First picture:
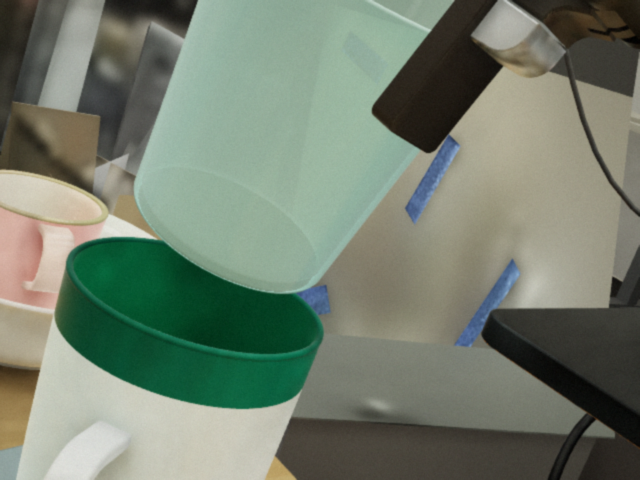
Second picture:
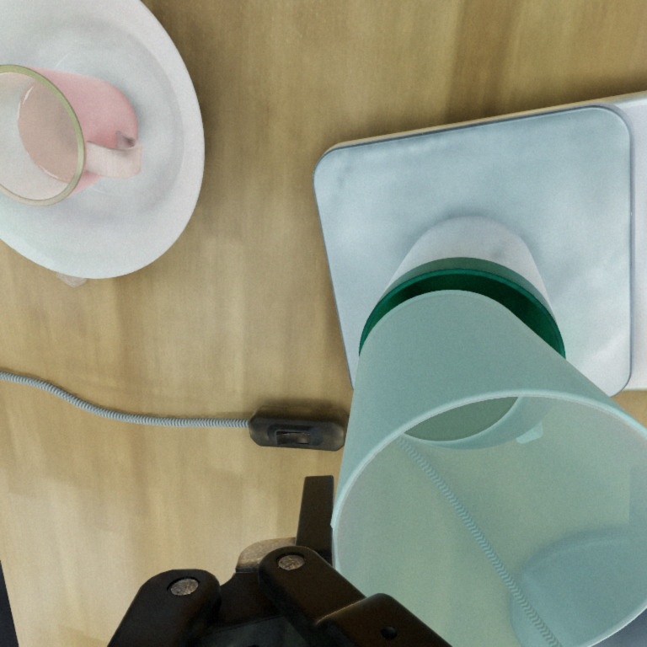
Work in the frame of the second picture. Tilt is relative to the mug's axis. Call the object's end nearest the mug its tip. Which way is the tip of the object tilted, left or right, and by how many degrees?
Left, 13 degrees

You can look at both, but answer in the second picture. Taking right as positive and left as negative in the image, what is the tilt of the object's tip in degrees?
-13°

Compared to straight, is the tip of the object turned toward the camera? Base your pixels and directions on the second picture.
No

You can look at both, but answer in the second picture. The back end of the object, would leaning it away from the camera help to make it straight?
Yes

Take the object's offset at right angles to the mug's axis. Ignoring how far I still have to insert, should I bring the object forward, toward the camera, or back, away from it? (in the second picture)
I should bring it back.

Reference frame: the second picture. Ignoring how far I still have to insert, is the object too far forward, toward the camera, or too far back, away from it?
It's too far forward.

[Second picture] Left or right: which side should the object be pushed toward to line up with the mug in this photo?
right
